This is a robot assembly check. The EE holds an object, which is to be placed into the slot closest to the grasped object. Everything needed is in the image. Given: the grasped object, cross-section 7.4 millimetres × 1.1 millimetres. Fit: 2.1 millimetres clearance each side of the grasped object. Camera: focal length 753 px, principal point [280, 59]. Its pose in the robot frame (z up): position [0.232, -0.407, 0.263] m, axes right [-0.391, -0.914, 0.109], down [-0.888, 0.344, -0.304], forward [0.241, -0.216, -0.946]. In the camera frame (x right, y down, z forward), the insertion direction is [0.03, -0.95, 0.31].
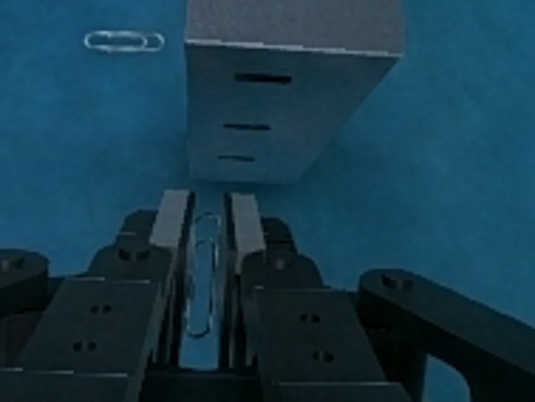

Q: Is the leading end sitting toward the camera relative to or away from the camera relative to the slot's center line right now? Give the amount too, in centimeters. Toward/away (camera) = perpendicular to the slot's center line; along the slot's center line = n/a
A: Hard to tell from this view: probably between 0.80 cm toward and 0.50 cm away. I'd look again from closer, or from another side.
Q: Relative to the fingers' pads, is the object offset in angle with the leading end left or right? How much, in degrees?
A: 0°
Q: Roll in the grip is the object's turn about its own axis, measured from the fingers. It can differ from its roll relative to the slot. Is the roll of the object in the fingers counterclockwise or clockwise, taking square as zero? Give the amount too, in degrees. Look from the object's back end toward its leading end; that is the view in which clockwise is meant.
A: Can't tell exactly from this view: probably between 29° clockwise and 12° counterclockwise. A closer look or another angle would help.
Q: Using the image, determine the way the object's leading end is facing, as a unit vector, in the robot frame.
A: [0.87, -0.42, -0.26]
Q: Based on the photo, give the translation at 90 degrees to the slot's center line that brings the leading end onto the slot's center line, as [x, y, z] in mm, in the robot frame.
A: [-3.4, -7.3, 0.2]
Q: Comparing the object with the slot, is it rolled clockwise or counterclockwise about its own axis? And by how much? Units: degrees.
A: Hard to tell from this view: probably between 21° clockwise and 20° counterclockwise. I'd look again from closer, or from another side.
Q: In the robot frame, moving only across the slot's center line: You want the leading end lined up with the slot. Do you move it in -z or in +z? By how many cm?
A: Can't tell exactly from this view: probably between 0.60 cm -z and 0.70 cm +z. I'd look again from closer, or from another side.
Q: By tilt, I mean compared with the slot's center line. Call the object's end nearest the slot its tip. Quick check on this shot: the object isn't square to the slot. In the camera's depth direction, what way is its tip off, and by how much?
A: Away from the camera, 15°
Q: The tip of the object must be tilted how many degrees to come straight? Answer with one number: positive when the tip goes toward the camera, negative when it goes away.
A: +15°
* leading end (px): [207, 212]
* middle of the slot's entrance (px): [246, 127]
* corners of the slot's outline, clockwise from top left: [223, 123], [272, 126], [269, 130], [222, 128]
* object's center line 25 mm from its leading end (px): [200, 324]
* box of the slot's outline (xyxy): [222, 123, 272, 130]
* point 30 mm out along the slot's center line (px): [240, 256]
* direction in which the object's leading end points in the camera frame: [0.01, -0.84, 0.54]
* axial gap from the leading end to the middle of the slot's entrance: 2.07 cm
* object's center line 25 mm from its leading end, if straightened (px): [200, 327]
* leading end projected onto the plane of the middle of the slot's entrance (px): [213, 125]
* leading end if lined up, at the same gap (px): [242, 214]
